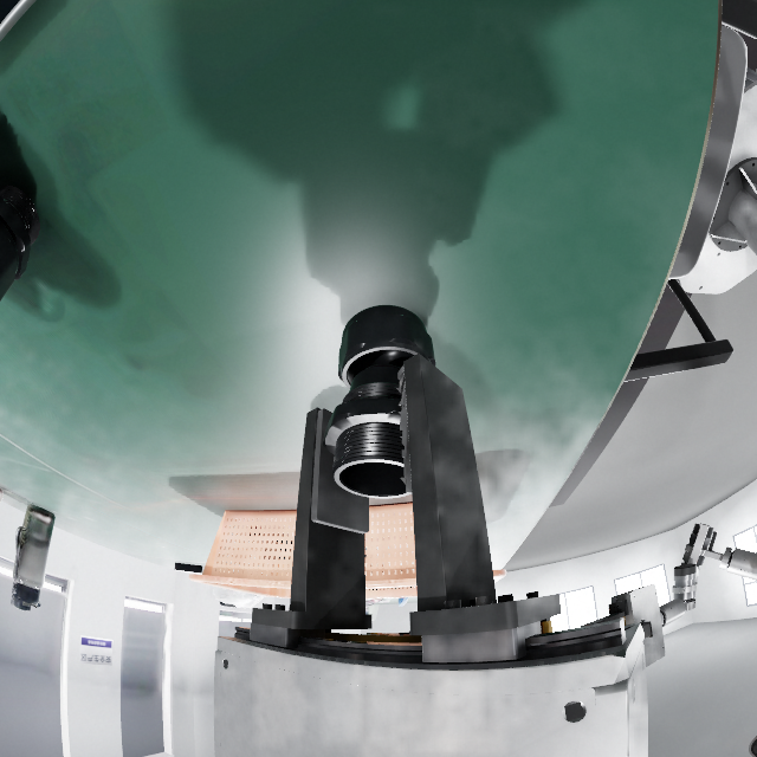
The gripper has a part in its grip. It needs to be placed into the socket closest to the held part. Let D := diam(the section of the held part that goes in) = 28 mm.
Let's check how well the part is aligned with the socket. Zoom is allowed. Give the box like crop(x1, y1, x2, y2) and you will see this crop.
crop(260, 320, 500, 560)
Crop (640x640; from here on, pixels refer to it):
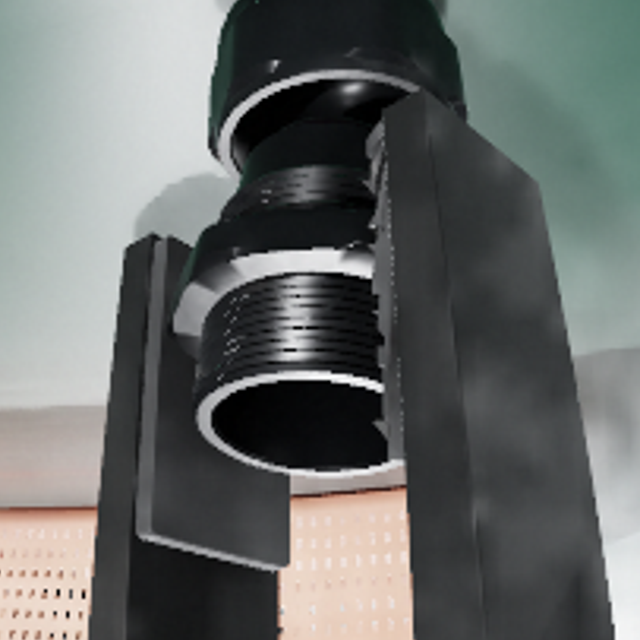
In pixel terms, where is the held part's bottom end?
(332, 160)
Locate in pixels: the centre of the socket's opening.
(337, 148)
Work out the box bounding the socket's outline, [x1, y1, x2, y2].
[232, 80, 443, 205]
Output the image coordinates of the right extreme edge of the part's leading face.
(405, 161)
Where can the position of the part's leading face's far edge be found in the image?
(334, 206)
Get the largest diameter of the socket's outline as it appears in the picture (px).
211
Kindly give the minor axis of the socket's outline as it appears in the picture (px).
125
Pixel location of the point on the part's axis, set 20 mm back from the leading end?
(326, 267)
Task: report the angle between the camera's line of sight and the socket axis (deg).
53.9
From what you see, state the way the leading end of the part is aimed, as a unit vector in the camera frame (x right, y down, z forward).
[0.06, -0.75, 0.66]
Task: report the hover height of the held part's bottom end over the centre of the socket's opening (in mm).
2.5
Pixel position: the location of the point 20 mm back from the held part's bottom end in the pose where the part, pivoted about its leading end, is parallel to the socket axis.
(338, 274)
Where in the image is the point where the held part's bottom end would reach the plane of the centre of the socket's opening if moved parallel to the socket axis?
(332, 147)
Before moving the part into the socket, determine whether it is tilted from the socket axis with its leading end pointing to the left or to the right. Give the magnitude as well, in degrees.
4.9 degrees right
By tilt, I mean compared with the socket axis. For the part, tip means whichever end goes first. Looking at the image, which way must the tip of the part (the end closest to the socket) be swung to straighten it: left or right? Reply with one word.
left
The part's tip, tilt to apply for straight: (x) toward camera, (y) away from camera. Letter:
x
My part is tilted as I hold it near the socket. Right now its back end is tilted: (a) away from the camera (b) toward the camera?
b
